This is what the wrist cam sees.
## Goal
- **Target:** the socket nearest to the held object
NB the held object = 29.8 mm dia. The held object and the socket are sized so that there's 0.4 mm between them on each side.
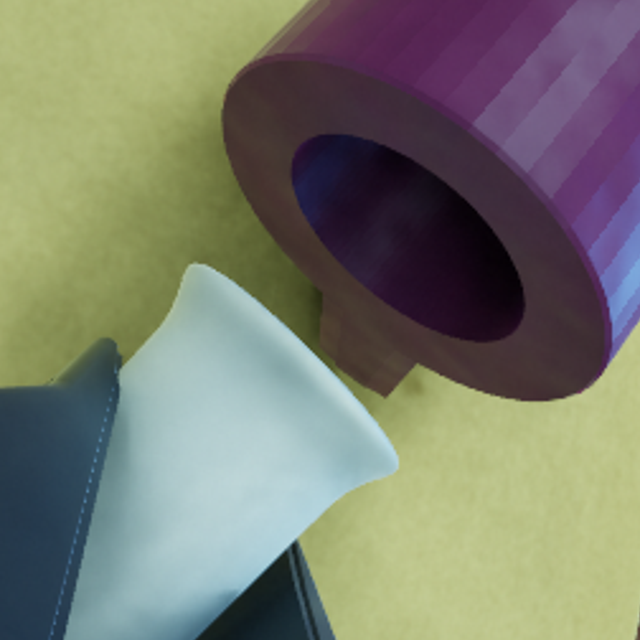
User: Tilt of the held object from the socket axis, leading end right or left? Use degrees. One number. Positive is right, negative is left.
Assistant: 5
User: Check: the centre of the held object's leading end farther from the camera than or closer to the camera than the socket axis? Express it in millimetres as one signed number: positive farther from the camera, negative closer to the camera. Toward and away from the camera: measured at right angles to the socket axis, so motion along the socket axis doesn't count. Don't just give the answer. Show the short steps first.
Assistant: Leading end at (298, 362), socket at (404, 242)
Gap along the axis ≈ 18.5 mm
Pushed straight in, it lands at (400, 239)
Its miss has a component of 0.8 px farther from the camera
Scale that way ≈ 4.28 px/mm
Offset = 0.8 / 4.28 = 0.2 mm
Answer: 0.2
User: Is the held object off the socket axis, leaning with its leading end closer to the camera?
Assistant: Yes
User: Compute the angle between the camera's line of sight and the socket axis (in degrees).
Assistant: 62 degrees
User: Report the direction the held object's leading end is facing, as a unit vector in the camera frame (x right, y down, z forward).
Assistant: [0.70, -0.71, -0.01]
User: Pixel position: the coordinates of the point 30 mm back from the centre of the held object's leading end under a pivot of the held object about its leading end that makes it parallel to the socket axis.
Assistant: (111, 584)
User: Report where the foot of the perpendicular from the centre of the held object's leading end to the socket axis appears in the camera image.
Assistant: (302, 364)
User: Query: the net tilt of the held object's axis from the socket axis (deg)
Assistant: 15 degrees
